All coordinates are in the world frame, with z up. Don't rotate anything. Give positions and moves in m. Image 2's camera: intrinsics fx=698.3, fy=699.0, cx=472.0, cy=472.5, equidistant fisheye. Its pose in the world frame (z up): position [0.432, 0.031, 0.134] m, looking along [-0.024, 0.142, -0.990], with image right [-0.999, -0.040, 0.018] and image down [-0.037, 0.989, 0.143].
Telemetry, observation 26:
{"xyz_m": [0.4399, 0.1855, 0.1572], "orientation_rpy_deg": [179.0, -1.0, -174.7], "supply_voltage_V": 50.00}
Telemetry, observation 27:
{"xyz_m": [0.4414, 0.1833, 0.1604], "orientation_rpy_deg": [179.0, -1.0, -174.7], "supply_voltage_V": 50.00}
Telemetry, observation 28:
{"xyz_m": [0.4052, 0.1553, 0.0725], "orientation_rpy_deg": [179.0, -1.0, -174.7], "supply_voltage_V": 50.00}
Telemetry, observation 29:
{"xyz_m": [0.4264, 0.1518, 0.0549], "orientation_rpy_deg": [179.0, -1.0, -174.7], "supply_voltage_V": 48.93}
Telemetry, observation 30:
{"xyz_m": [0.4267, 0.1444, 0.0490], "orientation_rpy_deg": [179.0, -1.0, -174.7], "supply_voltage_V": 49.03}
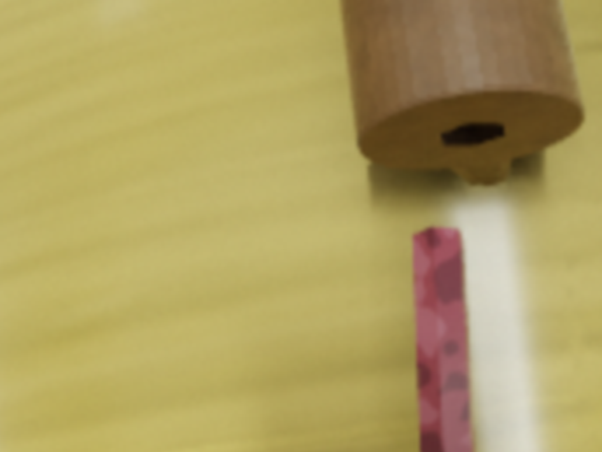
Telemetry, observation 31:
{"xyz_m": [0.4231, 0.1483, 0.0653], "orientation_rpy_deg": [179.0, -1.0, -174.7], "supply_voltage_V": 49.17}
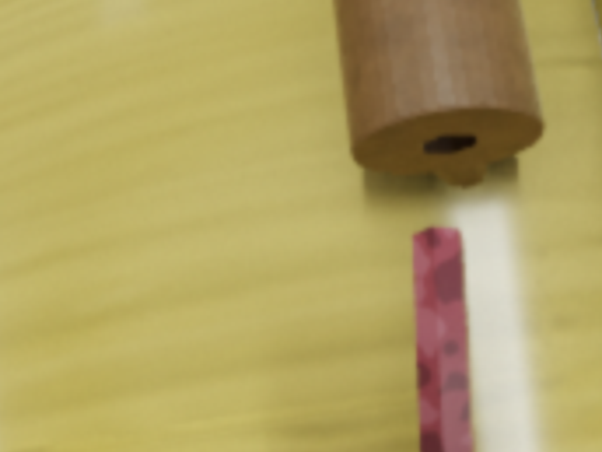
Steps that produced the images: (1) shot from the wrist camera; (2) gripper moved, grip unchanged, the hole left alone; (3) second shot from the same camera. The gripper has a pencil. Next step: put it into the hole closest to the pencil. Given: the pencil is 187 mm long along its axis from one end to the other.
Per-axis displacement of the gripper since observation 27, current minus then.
[-0.0183, -0.0350, -0.0951]
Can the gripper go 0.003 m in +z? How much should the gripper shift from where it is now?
[0.0000, 0.0000, 0.0030]
